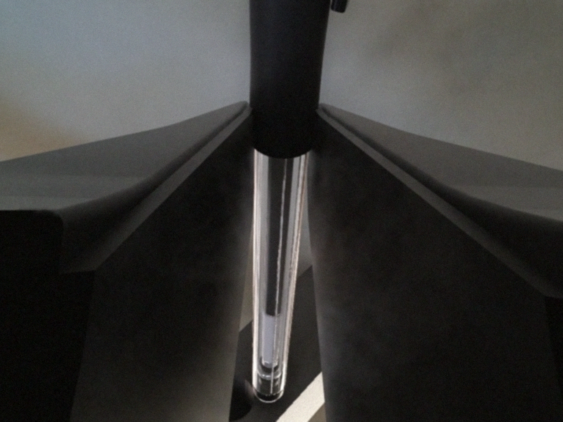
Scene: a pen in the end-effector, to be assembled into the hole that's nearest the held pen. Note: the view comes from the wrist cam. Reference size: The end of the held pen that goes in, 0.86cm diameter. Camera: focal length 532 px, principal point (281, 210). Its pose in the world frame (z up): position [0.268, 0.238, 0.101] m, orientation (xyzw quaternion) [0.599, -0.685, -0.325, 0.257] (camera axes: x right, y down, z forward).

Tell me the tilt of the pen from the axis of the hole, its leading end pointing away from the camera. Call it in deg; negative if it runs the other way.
-5
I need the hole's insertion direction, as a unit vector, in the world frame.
[-0.98, 0.21, 0.00]
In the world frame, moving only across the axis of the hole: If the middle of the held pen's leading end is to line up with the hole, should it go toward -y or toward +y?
+y
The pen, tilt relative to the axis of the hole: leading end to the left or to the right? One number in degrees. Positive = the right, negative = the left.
1
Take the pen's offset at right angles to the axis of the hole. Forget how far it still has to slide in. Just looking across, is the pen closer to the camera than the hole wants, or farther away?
farther away
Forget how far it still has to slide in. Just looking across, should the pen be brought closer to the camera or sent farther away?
closer
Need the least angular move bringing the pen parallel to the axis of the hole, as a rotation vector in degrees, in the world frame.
[-1, -5, -1]
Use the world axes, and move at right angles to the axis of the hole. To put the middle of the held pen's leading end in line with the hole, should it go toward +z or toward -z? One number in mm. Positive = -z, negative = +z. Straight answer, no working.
-2.0
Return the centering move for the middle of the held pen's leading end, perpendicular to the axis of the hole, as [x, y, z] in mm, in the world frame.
[2.0, 9.7, 2.0]
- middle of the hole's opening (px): (230, 397)
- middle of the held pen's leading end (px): (268, 389)
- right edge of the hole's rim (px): (254, 397)
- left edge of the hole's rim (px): (206, 397)
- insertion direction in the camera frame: [-0.06, 0.65, 0.75]
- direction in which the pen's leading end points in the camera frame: [-0.04, 0.72, 0.69]
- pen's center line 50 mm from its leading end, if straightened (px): (278, 286)
